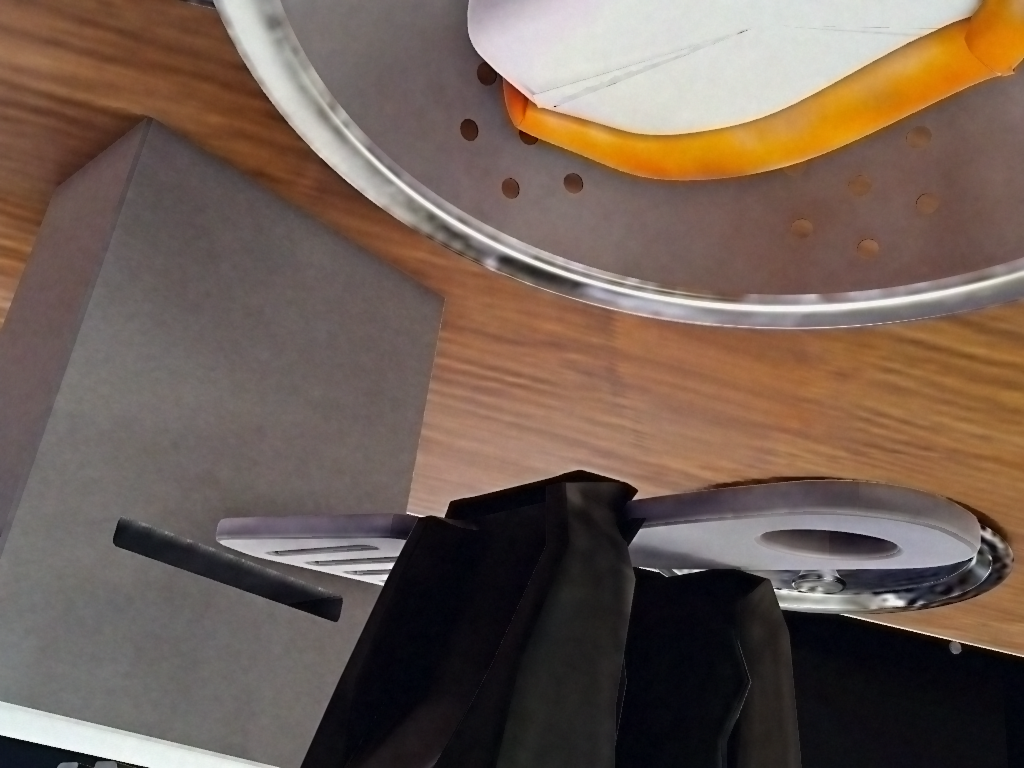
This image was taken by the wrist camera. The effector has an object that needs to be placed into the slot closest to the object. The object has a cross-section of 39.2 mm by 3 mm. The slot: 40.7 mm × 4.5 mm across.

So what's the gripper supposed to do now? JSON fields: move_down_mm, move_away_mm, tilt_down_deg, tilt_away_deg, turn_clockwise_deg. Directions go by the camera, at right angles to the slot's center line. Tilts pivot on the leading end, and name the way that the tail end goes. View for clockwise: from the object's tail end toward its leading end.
{"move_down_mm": -0.4, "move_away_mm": -6.0, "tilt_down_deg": -5, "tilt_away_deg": 3, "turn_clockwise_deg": 6}
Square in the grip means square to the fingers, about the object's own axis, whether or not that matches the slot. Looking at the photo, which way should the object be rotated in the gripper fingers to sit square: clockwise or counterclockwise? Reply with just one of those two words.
clockwise
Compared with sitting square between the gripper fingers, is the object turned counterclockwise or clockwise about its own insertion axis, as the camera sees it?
Counterclockwise
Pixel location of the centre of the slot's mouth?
(236, 572)
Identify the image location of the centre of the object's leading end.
(310, 559)
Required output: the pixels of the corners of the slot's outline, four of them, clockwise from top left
(120, 514), (344, 596), (338, 623), (110, 544)
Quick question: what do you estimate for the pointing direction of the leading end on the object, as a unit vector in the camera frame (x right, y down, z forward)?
[-0.69, 0.15, 0.71]
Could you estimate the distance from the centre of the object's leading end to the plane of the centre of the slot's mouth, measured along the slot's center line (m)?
0.0106 m
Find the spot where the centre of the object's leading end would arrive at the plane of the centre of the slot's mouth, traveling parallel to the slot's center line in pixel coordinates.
(270, 568)
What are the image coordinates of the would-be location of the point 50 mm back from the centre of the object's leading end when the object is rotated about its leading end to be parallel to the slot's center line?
(558, 508)
